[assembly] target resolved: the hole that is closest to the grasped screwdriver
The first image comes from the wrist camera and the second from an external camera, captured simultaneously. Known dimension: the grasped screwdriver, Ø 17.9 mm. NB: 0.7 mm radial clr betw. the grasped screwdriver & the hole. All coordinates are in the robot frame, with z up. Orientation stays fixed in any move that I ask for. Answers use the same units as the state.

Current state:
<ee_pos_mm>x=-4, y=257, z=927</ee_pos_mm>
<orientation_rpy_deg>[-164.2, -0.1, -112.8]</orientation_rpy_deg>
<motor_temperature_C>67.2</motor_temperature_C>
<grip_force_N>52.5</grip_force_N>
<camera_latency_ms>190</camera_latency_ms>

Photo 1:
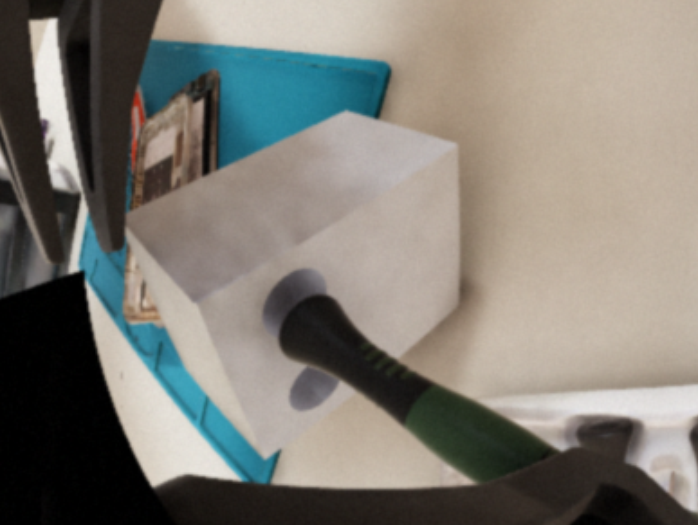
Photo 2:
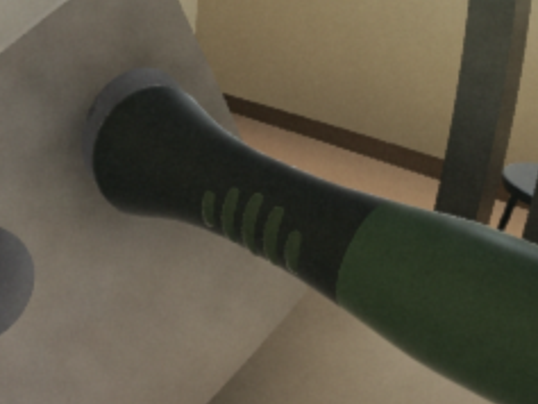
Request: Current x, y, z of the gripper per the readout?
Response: x=-4, y=257, z=927
